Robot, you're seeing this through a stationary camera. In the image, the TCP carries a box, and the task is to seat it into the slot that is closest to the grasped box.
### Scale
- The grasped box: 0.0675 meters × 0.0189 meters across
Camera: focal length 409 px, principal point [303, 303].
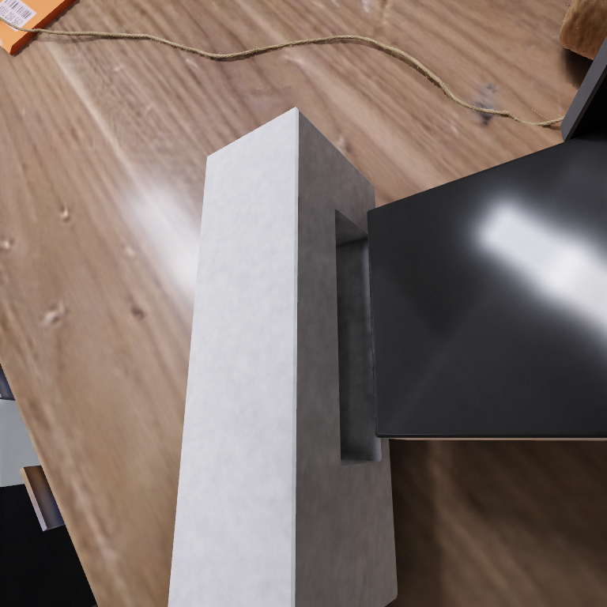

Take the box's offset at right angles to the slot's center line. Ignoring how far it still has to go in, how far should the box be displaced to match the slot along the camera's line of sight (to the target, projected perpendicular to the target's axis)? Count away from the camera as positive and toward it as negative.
-9 mm
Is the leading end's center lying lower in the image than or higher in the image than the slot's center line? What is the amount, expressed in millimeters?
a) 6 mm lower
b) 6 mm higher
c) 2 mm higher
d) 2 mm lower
c
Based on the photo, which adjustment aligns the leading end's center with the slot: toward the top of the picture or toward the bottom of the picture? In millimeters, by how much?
2 mm down
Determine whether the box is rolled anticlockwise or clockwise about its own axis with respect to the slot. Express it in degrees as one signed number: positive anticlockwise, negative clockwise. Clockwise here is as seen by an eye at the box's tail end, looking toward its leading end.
-2
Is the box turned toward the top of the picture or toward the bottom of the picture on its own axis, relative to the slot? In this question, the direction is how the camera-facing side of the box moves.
Up
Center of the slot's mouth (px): [357, 332]
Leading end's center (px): [381, 321]
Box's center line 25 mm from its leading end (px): [466, 306]
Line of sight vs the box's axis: 66 degrees
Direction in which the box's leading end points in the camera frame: [-0.80, 0.18, 0.56]
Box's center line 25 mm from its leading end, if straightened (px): [466, 307]
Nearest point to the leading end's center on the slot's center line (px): [369, 330]
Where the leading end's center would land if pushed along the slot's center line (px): [370, 323]
